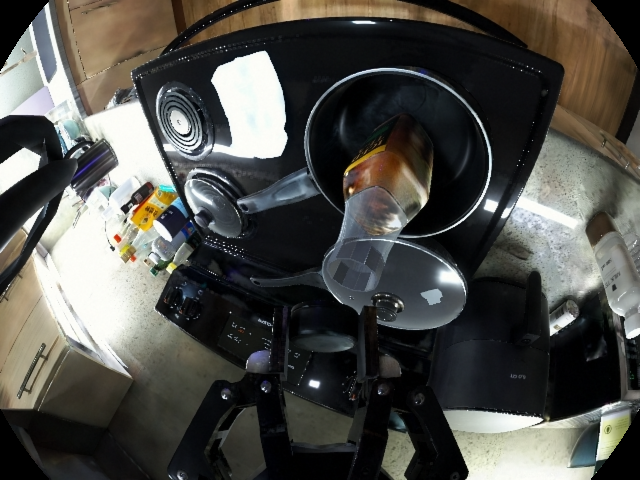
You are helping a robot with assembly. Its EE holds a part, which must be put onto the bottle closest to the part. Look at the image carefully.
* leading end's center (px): [325, 313]
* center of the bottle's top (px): [351, 275]
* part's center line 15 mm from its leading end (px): [323, 337]
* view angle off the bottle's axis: 58°
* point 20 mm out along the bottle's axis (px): [340, 302]
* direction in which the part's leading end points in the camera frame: [0.05, -0.75, 0.66]
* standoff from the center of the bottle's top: 27 mm
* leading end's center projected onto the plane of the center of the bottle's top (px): [341, 277]
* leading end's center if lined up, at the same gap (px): [335, 313]
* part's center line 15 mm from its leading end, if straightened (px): [314, 335]
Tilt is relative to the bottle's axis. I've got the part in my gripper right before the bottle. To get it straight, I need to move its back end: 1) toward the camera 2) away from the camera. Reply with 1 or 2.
2
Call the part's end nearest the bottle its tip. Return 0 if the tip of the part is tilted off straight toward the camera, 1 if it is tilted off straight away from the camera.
1
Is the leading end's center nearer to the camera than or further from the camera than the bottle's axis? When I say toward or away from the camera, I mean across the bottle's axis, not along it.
further
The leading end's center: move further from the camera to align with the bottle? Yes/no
no
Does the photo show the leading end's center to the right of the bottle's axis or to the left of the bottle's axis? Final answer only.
left
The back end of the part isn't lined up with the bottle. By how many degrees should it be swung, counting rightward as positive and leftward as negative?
-20°
